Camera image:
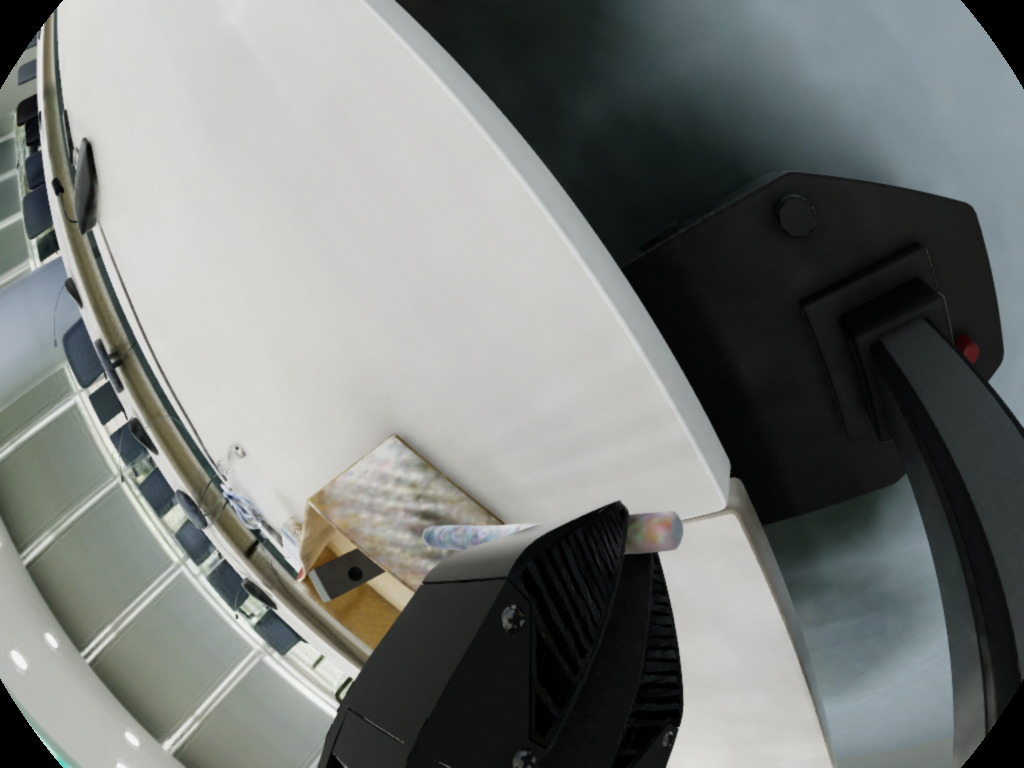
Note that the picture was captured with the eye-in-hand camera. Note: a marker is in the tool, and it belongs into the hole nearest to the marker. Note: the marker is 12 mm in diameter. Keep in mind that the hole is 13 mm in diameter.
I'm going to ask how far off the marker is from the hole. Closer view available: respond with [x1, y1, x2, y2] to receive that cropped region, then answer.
[300, 480, 450, 630]
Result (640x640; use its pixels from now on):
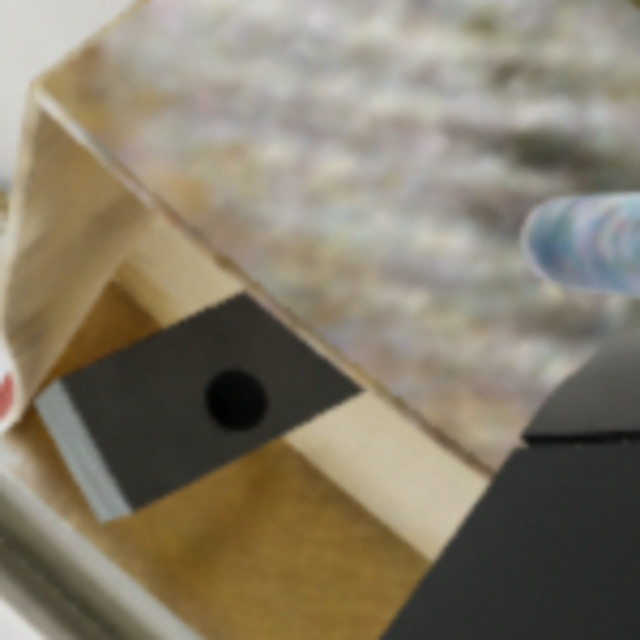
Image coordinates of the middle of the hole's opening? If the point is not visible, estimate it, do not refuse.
(236, 400)
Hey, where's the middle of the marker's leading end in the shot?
(556, 241)
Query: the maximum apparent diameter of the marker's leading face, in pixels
85
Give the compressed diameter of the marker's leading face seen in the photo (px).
78
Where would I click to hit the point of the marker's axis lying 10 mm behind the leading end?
(590, 243)
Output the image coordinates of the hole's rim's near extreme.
(209, 413)
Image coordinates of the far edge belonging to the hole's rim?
(263, 387)
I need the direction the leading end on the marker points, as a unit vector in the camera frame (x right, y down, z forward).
[-0.57, 0.30, 0.76]
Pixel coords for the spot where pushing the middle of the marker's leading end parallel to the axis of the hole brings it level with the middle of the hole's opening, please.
(264, 390)
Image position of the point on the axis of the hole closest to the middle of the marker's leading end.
(513, 258)
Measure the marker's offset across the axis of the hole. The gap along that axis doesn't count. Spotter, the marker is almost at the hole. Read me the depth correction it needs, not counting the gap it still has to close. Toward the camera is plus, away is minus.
+6 mm
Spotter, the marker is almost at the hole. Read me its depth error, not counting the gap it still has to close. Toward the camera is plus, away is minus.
-6 mm
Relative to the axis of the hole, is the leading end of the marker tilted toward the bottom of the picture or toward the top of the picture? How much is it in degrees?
12° up
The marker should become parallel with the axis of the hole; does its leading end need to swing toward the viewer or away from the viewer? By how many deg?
6° toward
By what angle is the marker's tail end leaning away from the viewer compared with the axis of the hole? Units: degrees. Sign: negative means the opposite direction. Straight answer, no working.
-6
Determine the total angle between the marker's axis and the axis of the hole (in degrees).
13
